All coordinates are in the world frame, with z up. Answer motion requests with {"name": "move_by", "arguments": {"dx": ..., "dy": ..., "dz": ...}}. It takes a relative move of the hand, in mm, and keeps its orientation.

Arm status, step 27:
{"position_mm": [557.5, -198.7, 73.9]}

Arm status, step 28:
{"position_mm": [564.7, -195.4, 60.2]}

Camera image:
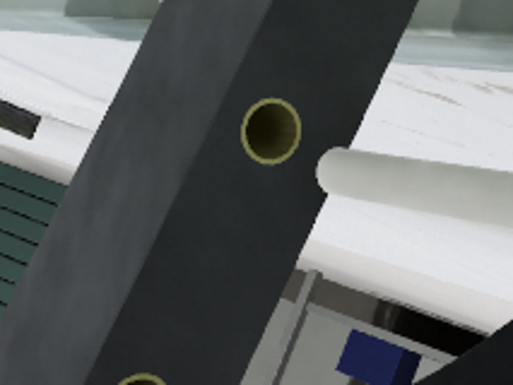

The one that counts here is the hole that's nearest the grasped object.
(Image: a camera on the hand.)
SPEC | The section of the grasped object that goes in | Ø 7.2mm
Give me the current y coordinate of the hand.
-195.4 mm
